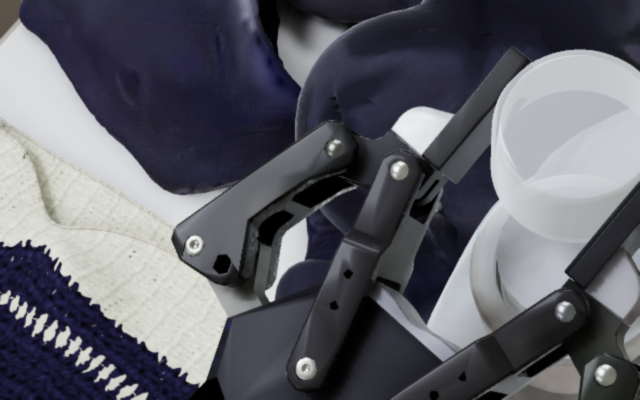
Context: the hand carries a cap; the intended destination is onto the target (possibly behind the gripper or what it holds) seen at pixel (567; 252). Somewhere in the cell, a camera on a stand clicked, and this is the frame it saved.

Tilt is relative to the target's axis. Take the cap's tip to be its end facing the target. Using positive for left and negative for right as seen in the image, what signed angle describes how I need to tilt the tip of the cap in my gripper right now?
-3.5°
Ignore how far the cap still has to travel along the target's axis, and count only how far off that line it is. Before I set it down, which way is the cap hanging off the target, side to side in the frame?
Right
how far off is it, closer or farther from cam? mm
farther, 17.5 mm
